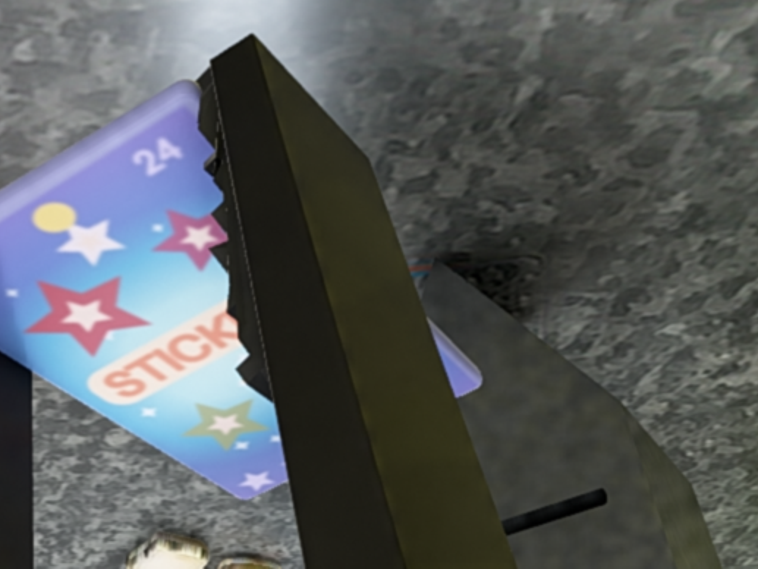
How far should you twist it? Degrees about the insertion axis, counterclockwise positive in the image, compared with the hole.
-5

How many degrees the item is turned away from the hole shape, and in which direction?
5° counterclockwise

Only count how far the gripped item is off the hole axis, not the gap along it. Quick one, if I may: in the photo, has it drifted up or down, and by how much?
Down, 13.9 mm

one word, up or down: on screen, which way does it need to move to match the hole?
up

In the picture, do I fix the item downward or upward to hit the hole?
Fix it upward in the picture.

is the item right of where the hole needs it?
yes
